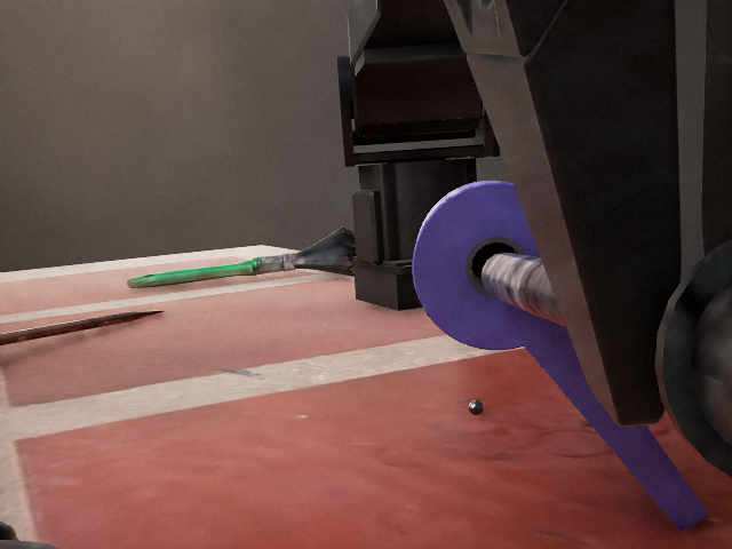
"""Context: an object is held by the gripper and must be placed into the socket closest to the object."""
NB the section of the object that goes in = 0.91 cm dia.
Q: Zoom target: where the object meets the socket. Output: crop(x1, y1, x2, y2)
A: crop(460, 210, 580, 330)
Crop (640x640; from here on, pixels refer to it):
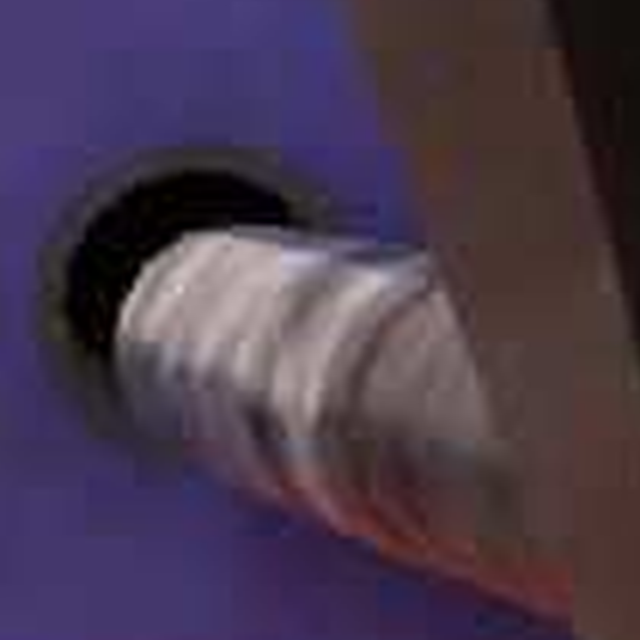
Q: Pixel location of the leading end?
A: (231, 345)
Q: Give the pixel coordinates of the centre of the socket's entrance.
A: (198, 305)
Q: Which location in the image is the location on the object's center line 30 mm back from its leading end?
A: (413, 398)
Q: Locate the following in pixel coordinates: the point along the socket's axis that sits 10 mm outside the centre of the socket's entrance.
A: (217, 338)
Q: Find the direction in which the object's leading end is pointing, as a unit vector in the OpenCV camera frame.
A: [-0.02, -0.05, 1.00]
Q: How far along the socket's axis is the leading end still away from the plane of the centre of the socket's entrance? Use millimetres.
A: Unclear when looking along the axis: probably 0 to 9 mm. A look from the side would settle it.
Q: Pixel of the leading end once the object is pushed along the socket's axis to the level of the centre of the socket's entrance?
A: (226, 336)
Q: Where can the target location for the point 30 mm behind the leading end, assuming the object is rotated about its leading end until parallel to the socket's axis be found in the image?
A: (304, 468)
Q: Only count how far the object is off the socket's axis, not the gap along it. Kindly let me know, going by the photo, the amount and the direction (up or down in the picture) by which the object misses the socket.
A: Down, 1 mm
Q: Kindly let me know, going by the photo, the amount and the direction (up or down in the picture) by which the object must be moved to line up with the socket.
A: Up, 1 mm
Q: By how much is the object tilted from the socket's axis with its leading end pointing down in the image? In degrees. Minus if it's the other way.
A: 4
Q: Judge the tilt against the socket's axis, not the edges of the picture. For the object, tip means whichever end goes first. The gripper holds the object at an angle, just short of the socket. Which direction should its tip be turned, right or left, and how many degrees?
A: Right, 6 degrees
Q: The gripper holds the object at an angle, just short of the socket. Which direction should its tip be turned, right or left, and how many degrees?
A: Right, 6 degrees
